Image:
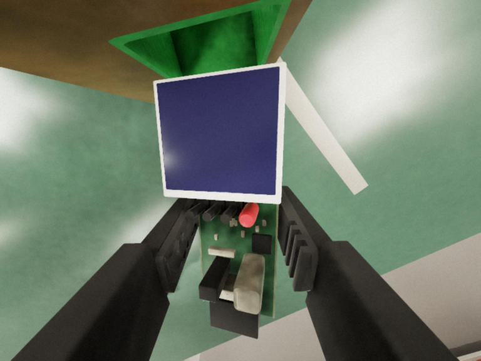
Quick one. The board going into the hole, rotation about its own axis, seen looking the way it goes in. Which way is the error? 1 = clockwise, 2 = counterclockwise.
2
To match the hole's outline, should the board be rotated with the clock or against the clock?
with
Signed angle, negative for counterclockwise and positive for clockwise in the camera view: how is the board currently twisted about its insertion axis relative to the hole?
-13°
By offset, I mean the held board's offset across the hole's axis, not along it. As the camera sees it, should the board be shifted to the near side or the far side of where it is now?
the far side
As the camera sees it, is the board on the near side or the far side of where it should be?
the near side
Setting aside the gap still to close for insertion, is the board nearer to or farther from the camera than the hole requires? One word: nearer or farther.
nearer
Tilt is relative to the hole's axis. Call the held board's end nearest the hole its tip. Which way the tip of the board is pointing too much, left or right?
It points too much to the right.
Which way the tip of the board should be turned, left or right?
It should be turned to the left.
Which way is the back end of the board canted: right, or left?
It's canted left.
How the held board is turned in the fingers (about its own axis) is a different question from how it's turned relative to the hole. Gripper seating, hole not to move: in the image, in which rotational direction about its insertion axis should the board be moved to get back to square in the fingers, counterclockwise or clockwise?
Clockwise
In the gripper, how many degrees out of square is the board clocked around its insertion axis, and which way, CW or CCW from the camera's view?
14° CCW
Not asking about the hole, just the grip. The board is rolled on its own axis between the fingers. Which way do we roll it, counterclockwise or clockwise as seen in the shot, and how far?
Clockwise, 14°
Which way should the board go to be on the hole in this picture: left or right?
left
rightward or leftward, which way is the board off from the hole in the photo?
rightward
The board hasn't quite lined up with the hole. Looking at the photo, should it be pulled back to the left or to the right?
It should be pulled back to the left.
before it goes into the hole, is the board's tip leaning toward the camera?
no
